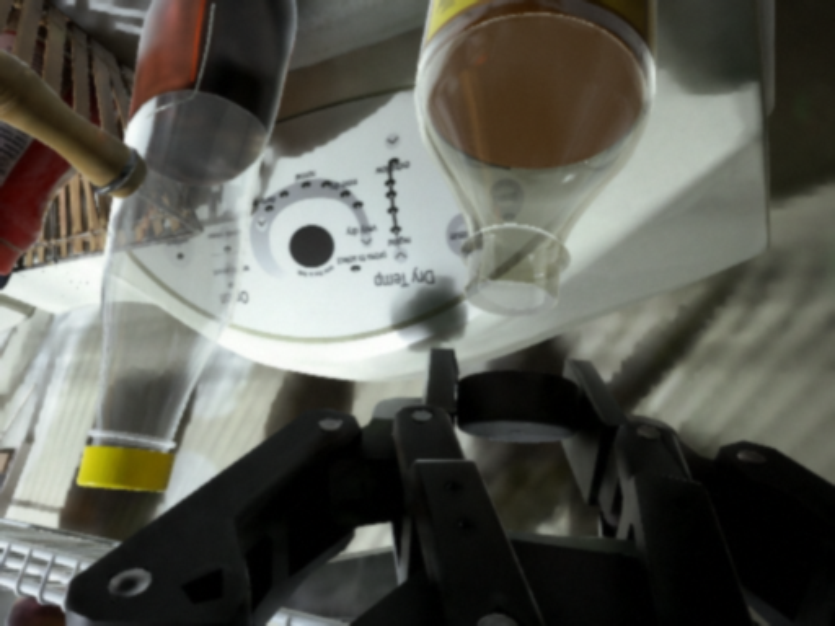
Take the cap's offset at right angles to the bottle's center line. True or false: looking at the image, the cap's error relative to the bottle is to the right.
True
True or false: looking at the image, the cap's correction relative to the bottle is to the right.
False
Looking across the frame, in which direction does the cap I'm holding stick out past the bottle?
To the right.
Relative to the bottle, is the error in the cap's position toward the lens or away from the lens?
Away from the lens
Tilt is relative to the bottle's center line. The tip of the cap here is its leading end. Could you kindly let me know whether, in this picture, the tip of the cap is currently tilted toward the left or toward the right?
The tip is tilted toward the left.
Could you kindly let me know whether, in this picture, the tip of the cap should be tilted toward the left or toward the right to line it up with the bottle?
The tip should be tilted toward the right.
